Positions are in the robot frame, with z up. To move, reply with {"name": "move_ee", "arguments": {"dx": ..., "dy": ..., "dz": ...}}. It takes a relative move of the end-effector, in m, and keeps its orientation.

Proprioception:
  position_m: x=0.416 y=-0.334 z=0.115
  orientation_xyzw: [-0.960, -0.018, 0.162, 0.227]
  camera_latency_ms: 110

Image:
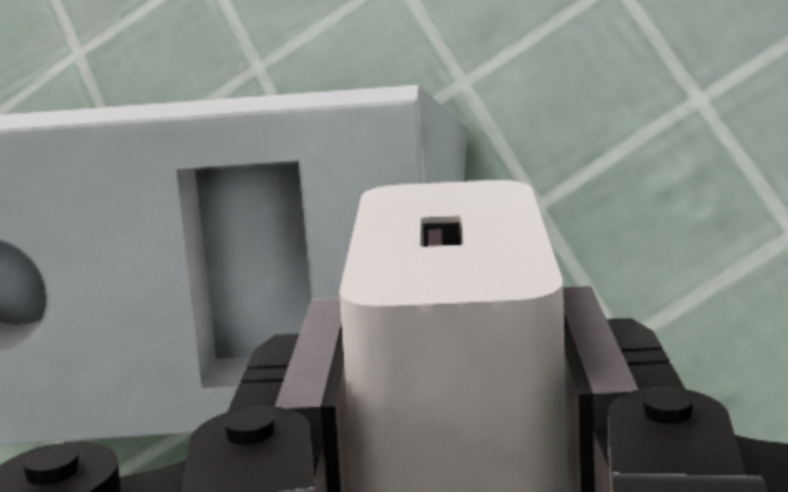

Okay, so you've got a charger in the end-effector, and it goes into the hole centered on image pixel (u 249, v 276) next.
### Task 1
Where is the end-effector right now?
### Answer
x=0.416 y=-0.334 z=0.115

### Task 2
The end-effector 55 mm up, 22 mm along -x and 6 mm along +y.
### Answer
{"name": "move_ee", "arguments": {"dx": -0.022, "dy": 0.006, "dz": 0.055}}
